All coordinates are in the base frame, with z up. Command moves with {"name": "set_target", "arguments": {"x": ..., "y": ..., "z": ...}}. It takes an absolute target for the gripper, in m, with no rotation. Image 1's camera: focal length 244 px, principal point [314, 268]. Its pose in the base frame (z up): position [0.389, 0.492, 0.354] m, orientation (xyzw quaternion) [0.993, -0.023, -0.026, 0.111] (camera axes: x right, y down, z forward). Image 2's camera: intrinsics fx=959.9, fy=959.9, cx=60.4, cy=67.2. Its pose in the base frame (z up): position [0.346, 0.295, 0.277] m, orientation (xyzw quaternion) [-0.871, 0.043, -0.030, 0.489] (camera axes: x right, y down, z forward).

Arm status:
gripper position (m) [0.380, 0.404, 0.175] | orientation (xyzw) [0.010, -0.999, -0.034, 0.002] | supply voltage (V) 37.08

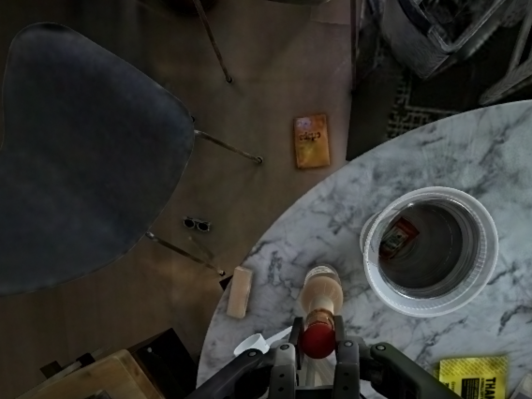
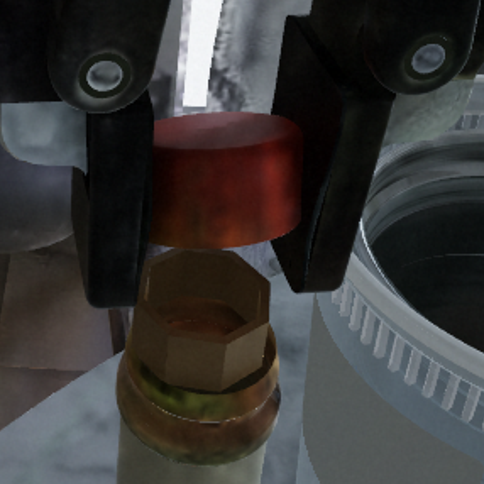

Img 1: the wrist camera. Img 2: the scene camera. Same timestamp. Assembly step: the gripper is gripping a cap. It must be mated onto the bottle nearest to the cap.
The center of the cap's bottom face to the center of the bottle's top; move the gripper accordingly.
{"name": "set_target", "arguments": {"x": 0.379, "y": 0.403, "z": 0.162}}

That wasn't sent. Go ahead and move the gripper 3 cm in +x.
{"name": "set_target", "arguments": {"x": 0.410, "y": 0.404, "z": 0.175}}
